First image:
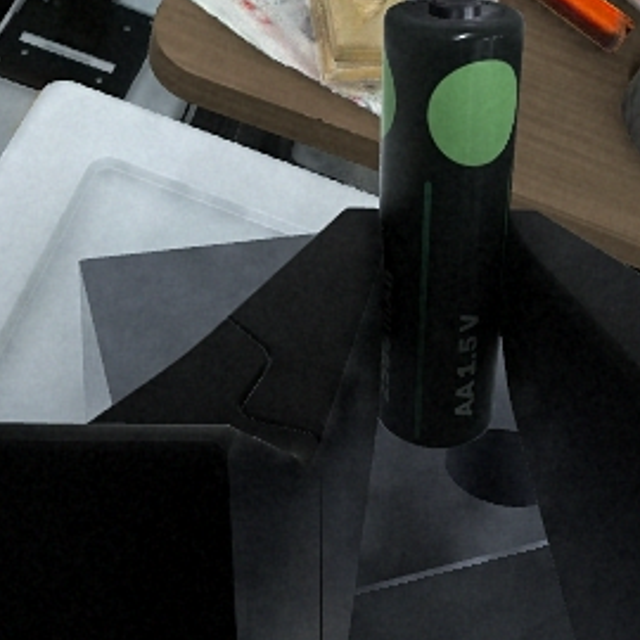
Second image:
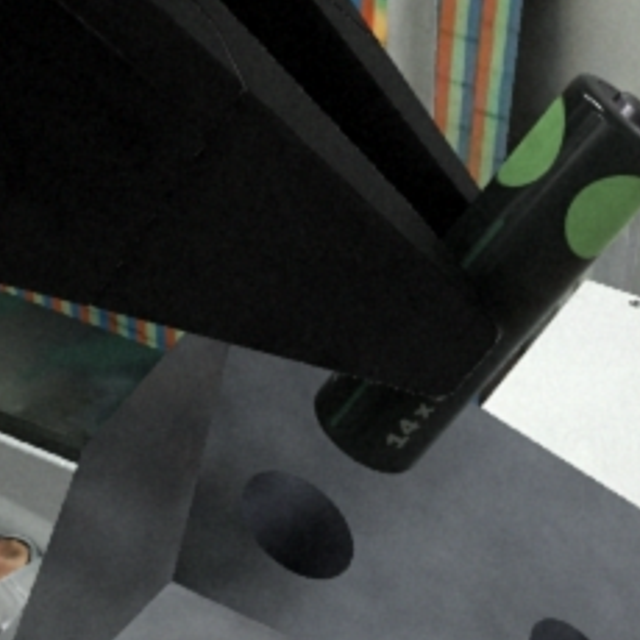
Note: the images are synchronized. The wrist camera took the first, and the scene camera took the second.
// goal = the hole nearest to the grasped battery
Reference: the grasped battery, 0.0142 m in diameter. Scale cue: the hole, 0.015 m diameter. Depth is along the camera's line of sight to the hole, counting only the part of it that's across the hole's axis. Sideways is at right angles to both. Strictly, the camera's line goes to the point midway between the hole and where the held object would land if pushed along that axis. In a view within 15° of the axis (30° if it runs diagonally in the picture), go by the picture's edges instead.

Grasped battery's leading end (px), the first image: (433, 411)
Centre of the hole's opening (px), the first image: (504, 465)
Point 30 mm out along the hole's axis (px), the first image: (530, 245)
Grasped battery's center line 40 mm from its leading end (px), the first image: (449, 99)
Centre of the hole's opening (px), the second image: (298, 523)
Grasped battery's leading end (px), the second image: (362, 432)
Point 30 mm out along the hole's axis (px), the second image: (468, 356)
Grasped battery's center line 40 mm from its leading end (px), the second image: (576, 181)
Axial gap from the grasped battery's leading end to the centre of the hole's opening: 8.5 mm
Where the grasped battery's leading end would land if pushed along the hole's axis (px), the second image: (319, 475)
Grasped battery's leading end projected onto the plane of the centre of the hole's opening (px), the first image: (428, 471)
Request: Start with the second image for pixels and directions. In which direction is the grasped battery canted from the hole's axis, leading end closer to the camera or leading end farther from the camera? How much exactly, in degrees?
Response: Closer, 2°
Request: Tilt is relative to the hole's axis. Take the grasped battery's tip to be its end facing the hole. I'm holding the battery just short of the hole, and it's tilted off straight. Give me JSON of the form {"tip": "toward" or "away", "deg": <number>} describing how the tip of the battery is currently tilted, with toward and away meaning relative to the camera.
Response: {"tip": "toward", "deg": 2}
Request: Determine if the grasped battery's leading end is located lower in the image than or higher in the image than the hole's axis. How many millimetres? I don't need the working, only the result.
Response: Higher, 2.3 mm
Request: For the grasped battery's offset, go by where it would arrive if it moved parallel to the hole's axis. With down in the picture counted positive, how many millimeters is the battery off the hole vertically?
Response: -2.3 mm
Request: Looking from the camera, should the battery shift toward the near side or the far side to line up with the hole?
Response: Near side
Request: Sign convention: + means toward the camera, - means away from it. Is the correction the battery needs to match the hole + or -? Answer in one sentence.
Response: The correction is +.
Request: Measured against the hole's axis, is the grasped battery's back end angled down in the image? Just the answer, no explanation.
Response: No
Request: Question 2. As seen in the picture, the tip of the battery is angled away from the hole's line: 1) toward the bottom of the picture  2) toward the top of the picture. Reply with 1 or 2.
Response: 1
